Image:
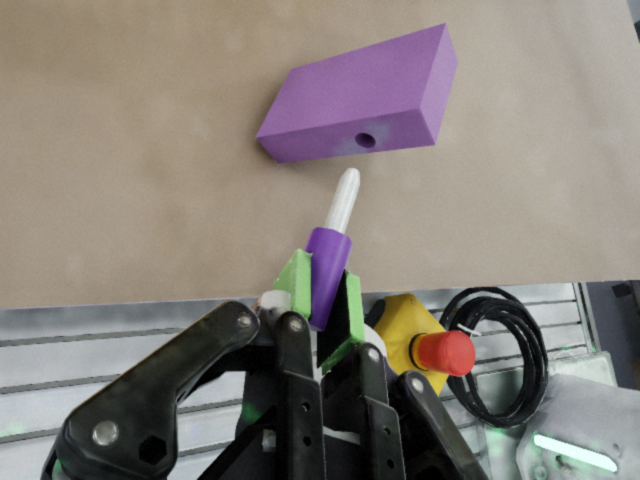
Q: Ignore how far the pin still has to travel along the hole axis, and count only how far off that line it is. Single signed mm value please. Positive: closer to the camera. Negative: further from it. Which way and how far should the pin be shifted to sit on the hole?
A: -2.0

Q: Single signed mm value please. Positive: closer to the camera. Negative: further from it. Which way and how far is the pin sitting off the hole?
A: 2.0

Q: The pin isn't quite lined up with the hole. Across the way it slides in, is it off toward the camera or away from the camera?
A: toward

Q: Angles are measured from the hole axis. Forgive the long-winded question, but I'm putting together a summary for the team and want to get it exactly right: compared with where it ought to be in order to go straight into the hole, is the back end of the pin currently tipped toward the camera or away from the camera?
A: Away

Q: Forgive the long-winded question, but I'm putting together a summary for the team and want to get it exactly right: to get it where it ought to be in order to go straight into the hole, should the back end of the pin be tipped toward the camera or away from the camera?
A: Toward

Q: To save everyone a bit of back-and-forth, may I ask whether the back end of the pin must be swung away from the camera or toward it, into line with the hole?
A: Toward

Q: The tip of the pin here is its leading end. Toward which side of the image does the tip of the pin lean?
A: Left

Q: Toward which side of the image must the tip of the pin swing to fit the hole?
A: Right
